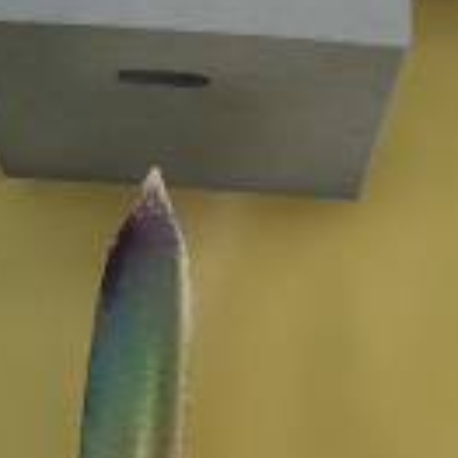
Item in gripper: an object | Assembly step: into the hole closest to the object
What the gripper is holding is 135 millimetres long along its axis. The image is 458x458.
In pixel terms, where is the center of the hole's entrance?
(162, 78)
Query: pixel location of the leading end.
(155, 167)
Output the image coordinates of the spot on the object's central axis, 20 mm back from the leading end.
(145, 278)
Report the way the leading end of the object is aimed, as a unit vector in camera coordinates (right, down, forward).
[0.07, -0.91, 0.41]
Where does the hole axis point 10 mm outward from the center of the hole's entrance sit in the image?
(157, 134)
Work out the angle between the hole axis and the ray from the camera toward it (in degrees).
61.3 degrees
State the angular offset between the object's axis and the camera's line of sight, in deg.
56.6 degrees
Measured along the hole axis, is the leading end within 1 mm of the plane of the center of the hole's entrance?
No
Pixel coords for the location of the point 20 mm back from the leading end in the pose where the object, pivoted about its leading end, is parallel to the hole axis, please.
(145, 286)
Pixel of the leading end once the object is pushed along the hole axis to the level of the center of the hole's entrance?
(161, 94)
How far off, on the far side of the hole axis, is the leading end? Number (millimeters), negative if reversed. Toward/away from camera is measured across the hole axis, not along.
5.3
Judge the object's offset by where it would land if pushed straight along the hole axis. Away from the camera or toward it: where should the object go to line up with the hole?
Toward it
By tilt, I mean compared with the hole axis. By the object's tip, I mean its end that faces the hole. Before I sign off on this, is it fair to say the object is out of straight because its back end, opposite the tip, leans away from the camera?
No
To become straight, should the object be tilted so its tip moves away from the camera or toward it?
It should be tilted so its tip moves toward the camera.
